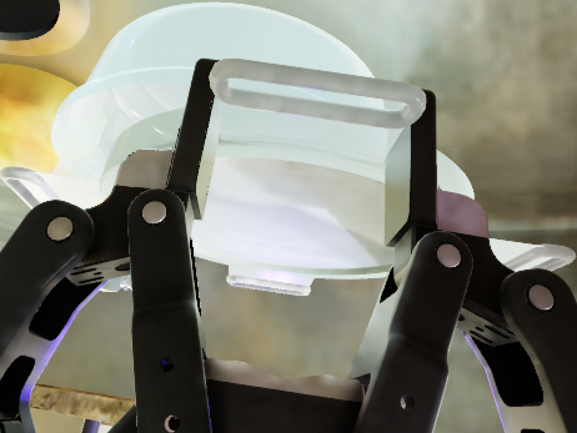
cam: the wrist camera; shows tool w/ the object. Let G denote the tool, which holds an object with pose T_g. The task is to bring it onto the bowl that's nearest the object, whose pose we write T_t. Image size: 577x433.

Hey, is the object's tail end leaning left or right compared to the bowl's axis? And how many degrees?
right, 0.2 degrees

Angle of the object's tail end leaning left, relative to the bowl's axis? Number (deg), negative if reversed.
-0.2
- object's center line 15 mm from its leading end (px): (281, 233)
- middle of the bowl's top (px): (229, 169)
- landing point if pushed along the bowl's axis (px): (287, 183)
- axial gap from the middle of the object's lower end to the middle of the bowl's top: 8.0 mm

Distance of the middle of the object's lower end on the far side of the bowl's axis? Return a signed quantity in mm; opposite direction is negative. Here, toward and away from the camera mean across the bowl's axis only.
+5.0

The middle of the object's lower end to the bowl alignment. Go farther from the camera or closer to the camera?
closer
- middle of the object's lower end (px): (285, 200)
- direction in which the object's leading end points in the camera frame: [0.13, -0.87, 0.48]
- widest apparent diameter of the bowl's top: 350 px
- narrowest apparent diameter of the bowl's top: 151 px
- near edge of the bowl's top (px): (232, 69)
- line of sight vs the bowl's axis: 65.5 degrees
